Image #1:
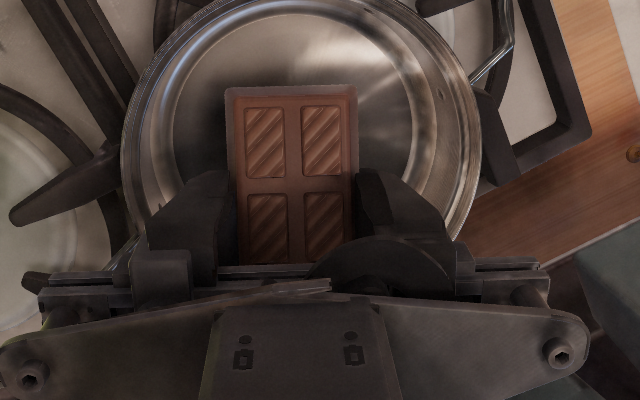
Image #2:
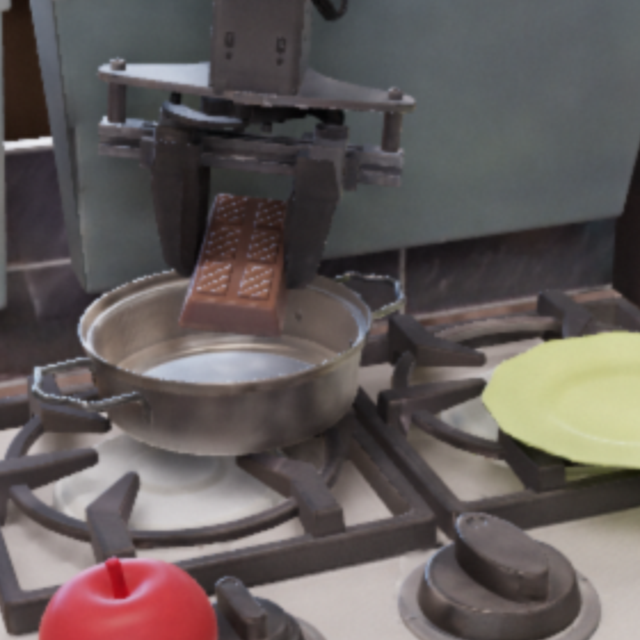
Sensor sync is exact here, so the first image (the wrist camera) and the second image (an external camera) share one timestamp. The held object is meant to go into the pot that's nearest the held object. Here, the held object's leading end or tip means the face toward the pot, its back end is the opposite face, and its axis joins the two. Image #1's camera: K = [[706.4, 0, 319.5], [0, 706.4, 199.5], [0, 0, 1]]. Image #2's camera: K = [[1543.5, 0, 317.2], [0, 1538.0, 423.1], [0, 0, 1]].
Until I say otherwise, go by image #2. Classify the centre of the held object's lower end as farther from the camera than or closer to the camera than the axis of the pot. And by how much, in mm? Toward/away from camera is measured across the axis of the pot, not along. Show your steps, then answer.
Image #2: leading end at (243, 273), pot at (225, 319)
Image #1: leading end at (295, 219), pot at (308, 166)
Let g be the gap along the axis, d the offset away from image #2's camera, and s the offset to the right in image #2
s ≈ 6.5 mm
In image #2 it looks 15.3 mm out along the axis: 0.91 g + 0.41 d = 15.3
In image #1 it looks 11.3 mm out along the axis: 0.31 g + 0.93 d - 0.2 s = 11.3
Solving: g = 12.6 mm, d = 9.3 mm
Final answer: 9.3 mm farther
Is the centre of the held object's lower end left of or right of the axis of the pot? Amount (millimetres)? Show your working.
Leading end at (243, 273), pot at (225, 319)
Gap along the axis ≈ 12.6 mm
Pushed straight in, it lands at (244, 307)
Its miss has a component of 19.3 px right
Scale that way ≈ 2.95 px/mm
Offset = 19.3 / 2.95 = 6.5 mm
Final answer: 6.5 mm right
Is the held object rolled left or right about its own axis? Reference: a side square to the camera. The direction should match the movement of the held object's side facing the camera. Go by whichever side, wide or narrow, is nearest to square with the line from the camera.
Left
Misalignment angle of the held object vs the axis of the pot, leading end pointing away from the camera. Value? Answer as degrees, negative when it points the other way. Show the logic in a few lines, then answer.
Leading end at (243, 273)
10 mm back along its center line: (244, 249)
If it were straight, that would be at (242, 246)
The difference has a component of 2.5 px closer to the camera
At about 1.09 px/mm, that's 2.5 / 1.09 = 2.3 mm
Its back end leans asin(2.3 / 10) = 13° that way, so its leading end points farther from the camera
Final answer: +13
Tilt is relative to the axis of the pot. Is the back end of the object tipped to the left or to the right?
right
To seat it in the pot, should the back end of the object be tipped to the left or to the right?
left
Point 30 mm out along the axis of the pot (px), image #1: (324, 204)
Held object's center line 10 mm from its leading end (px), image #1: (295, 226)
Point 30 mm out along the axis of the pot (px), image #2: (222, 236)
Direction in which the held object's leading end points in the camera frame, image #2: [-0.06, 0.75, 0.65]
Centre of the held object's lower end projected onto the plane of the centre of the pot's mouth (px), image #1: (290, 203)
